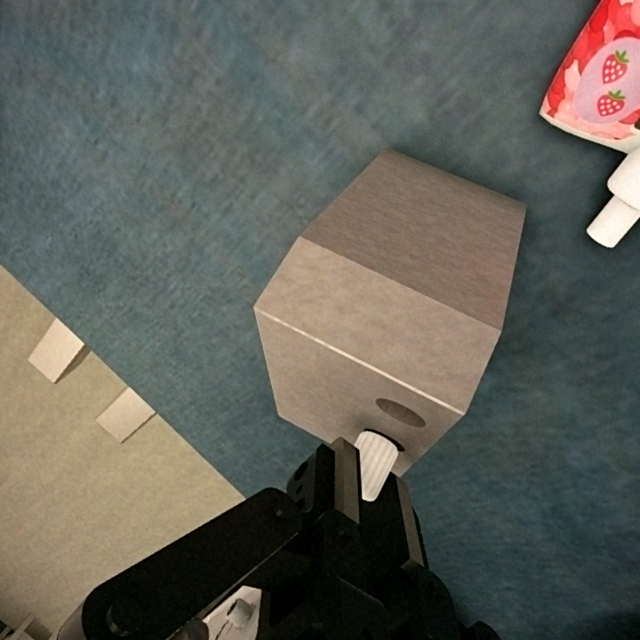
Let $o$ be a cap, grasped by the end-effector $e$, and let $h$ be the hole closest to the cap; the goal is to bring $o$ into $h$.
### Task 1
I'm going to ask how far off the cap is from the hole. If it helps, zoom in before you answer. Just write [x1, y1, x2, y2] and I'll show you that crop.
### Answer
[340, 400, 440, 500]
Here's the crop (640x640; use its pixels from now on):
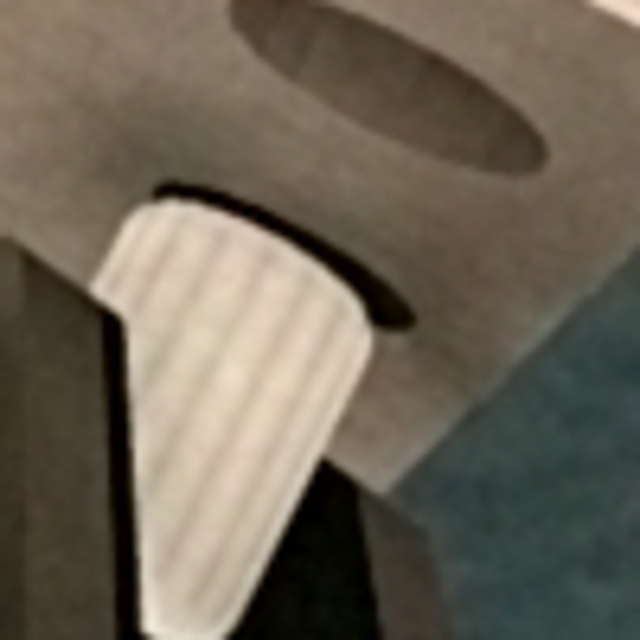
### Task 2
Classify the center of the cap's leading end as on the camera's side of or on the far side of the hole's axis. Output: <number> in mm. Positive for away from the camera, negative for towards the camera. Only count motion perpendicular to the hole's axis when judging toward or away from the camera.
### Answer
1.4
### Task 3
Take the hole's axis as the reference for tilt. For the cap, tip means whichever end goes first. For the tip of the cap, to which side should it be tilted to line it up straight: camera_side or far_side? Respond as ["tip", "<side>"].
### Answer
["tip", "camera_side"]
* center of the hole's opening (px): (283, 257)
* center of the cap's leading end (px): (259, 261)
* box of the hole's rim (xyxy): [152, 182, 417, 331]
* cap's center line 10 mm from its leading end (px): (170, 436)
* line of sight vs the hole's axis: 77°
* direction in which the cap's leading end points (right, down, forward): [0.49, -0.78, 0.39]
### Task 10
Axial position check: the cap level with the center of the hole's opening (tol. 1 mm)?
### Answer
yes
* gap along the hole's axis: 0.4 mm
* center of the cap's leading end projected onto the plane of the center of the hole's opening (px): (263, 253)
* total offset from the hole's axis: 1.7 mm
